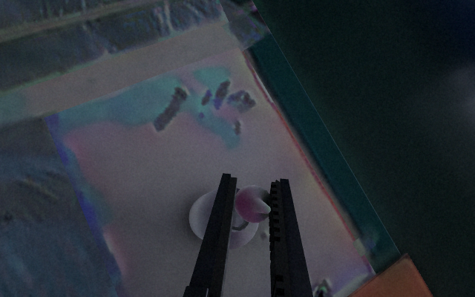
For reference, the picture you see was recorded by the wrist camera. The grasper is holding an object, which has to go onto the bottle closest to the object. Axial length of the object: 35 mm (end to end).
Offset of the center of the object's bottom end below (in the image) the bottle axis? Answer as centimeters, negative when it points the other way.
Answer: -0.66
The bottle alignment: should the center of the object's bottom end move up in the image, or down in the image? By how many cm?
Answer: 0.66 cm down
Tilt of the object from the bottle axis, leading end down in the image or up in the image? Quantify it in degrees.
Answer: 8° up
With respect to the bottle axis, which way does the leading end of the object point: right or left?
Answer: Right
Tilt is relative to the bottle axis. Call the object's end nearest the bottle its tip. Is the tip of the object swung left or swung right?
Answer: It's swung right.
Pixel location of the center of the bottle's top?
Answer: (237, 217)
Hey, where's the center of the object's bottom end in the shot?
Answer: (250, 202)
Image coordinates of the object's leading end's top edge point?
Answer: (251, 184)
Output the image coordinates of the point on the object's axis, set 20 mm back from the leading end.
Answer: (258, 205)
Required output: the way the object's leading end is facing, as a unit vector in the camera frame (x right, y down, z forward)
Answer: [-0.10, 0.14, 0.99]
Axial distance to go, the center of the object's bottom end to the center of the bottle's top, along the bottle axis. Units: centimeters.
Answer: Unclear from nearly end-on: probably 0.00 to 1.20 cm. A look from the side would settle it.
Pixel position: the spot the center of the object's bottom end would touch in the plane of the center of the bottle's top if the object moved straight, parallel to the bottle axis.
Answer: (249, 203)
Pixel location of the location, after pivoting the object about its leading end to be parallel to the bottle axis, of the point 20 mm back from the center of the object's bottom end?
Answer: (262, 199)
